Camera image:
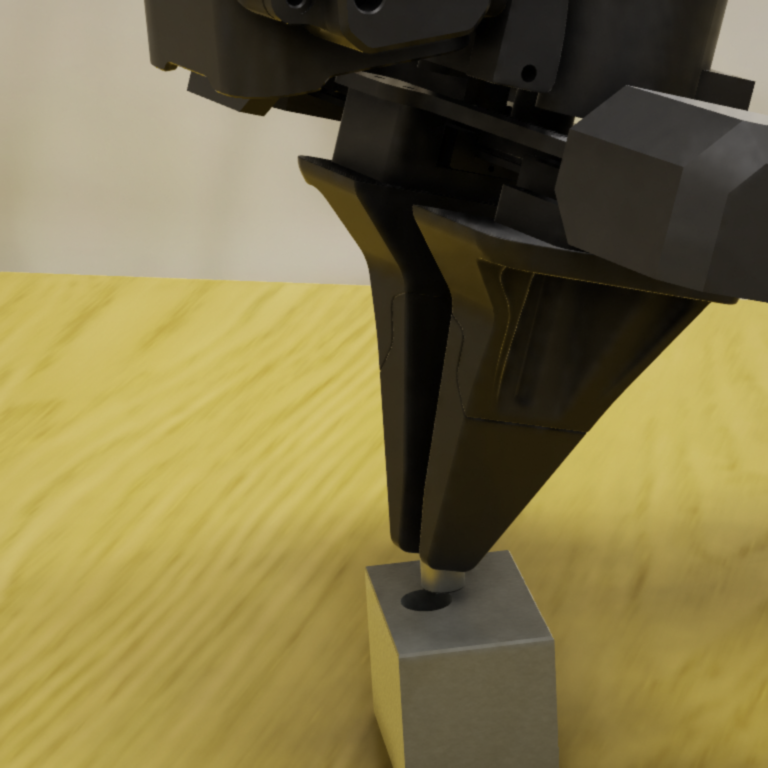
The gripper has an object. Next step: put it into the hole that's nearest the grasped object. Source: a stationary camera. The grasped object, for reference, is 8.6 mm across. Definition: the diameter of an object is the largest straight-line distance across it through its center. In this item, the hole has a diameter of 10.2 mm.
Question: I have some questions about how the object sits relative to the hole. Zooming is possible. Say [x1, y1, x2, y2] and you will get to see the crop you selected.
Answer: [390, 510, 540, 660]
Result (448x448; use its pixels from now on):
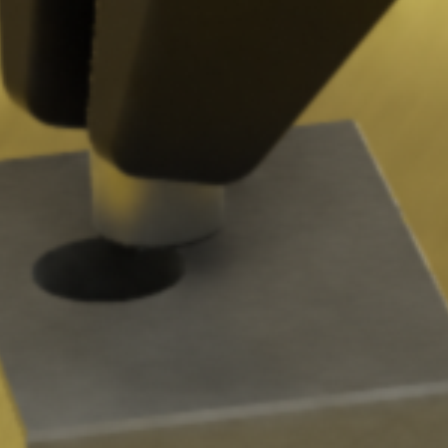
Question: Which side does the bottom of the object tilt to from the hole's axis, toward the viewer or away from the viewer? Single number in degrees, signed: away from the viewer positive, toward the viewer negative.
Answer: -2
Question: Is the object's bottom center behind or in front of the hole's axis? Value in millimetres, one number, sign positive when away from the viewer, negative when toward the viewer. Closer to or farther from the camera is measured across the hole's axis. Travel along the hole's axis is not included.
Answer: 4.0
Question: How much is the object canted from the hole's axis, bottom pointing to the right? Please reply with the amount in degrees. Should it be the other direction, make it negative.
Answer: 0
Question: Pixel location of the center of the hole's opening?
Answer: (109, 269)
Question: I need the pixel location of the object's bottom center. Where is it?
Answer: (159, 226)
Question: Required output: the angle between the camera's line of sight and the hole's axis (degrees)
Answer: 65
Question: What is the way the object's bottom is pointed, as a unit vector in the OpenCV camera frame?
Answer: [0.05, 0.95, 0.32]
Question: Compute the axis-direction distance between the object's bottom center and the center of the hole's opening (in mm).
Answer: 1.1
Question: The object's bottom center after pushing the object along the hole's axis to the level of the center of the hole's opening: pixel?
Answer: (160, 240)
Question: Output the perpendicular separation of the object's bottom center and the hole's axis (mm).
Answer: 5.3
